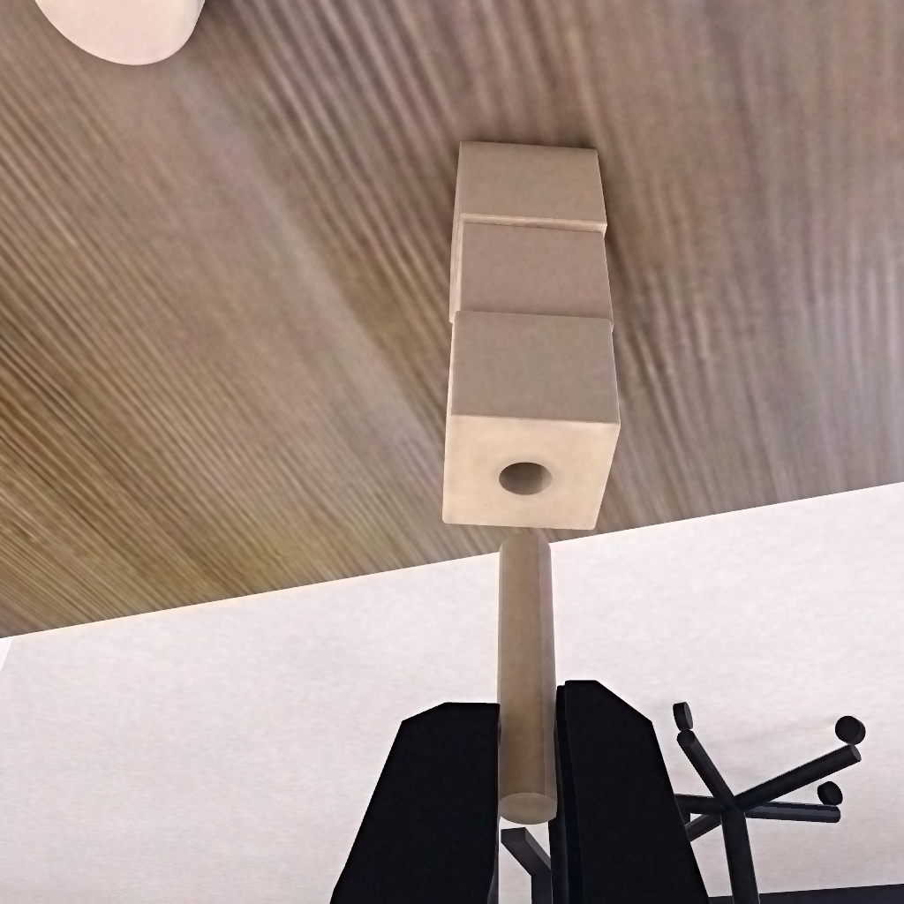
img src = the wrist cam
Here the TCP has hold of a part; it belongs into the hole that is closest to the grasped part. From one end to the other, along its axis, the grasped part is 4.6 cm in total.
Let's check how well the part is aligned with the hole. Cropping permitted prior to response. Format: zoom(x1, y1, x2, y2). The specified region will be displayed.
zoom(330, 350, 750, 770)
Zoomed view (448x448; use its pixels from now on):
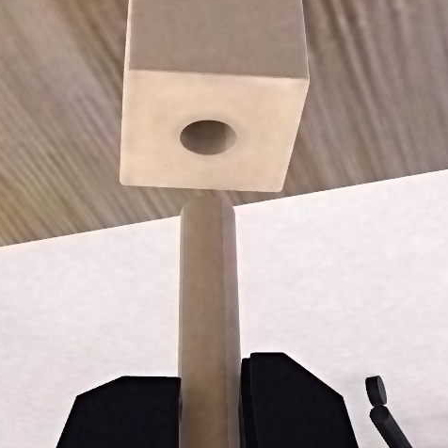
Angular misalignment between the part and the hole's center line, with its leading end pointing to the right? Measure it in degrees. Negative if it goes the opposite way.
1
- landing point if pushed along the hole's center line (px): [205, 137]
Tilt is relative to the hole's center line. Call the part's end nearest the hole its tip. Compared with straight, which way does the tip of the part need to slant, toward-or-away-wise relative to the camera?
Toward the camera
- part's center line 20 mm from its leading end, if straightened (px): [211, 327]
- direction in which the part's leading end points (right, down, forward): [0.05, -0.66, 0.75]
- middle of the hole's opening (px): [208, 138]
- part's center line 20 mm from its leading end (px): [208, 316]
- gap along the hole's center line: 15.2 mm
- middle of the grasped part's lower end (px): [207, 213]
